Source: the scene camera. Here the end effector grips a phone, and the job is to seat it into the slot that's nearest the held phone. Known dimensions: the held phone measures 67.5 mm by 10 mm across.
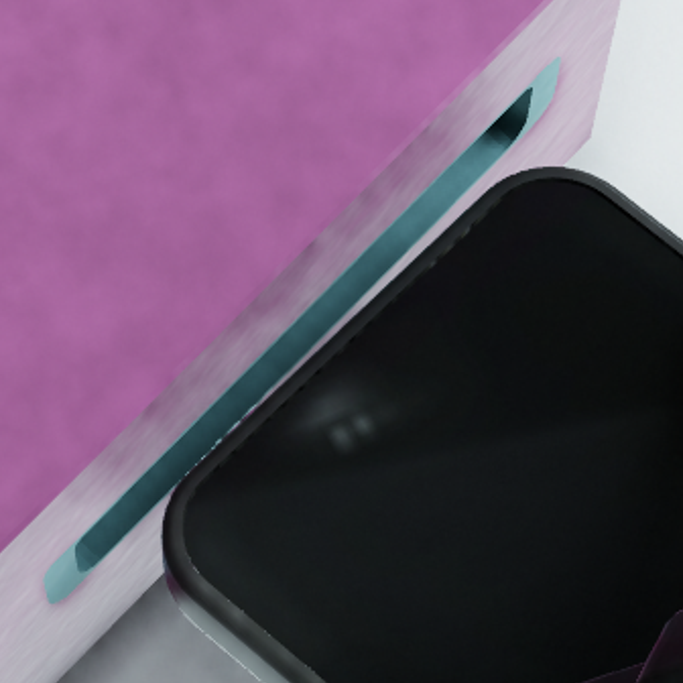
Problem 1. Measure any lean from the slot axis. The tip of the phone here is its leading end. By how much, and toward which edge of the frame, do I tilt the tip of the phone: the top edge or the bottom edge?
2° toward the top edge

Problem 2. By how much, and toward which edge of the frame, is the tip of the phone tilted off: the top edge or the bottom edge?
2° toward the bottom edge

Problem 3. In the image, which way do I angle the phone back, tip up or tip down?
Tip up

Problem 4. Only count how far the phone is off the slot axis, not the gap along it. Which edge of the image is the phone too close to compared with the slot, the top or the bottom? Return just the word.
top

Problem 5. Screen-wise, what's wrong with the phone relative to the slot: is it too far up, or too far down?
It's too far up on the screen.

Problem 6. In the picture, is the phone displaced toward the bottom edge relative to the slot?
No

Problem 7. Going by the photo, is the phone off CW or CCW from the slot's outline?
It's off 7° CW.

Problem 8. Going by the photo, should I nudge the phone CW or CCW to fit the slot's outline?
Nudge it 7° CCW.

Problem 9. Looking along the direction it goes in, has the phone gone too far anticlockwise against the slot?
No

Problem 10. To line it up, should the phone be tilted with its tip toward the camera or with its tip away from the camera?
Tilt it 6° with its tip toward the camera.
